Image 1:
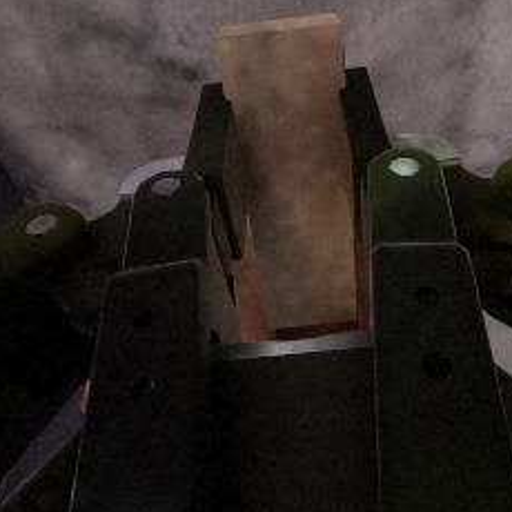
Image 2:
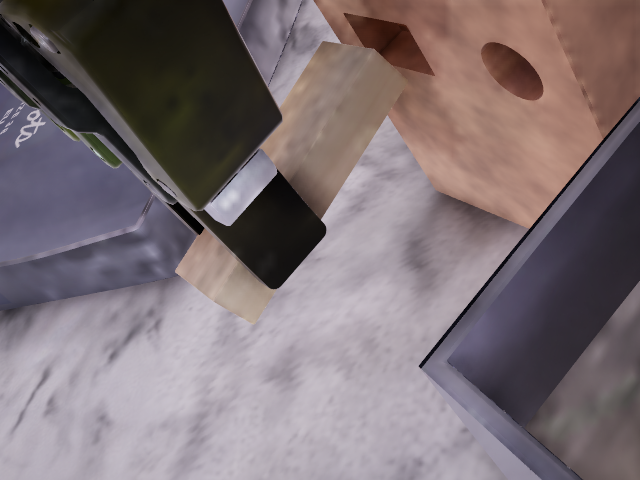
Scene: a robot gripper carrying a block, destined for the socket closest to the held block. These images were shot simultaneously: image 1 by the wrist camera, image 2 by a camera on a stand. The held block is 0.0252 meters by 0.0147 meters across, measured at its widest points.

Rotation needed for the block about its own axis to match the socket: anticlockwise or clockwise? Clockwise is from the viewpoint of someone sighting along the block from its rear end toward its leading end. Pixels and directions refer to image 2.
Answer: clockwise
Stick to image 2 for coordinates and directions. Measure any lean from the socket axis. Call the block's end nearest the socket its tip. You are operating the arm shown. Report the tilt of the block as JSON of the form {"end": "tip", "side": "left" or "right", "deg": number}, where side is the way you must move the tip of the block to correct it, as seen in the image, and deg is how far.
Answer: {"end": "tip", "side": "right", "deg": 11}
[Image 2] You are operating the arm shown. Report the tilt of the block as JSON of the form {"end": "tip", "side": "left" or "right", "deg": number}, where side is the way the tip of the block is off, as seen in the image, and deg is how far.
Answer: {"end": "tip", "side": "left", "deg": 11}
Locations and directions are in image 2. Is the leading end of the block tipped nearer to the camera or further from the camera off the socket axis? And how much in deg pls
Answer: 6° nearer
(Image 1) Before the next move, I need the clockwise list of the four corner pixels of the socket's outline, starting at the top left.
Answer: (270, 301), (358, 297), (362, 343), (267, 347)
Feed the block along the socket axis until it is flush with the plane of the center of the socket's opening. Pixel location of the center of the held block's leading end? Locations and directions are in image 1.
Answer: (314, 326)
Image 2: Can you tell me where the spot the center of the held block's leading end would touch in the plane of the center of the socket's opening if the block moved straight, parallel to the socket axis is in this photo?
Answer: (385, 38)
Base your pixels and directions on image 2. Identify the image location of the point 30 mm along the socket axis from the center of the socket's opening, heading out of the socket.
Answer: (314, 120)
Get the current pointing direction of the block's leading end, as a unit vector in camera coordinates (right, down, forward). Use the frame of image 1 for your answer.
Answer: [0.09, 0.80, 0.59]
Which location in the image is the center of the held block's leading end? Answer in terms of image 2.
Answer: (364, 60)
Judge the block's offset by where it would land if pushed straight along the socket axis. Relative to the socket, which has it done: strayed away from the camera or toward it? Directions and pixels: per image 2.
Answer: toward
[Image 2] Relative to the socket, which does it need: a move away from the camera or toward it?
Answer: away
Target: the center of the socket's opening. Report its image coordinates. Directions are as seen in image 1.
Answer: (314, 321)
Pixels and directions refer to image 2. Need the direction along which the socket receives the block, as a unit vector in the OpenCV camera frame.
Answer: [0.67, -0.72, 0.18]
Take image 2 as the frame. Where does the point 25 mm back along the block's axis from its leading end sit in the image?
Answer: (315, 137)
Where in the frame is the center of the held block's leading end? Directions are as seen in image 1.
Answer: (312, 309)
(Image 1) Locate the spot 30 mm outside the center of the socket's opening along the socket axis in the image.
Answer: (306, 253)
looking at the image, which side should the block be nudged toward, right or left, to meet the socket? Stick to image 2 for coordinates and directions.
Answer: right
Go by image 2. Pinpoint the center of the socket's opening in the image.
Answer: (388, 43)
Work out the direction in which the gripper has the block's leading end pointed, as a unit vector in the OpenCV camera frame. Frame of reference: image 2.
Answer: [0.53, -0.84, 0.06]
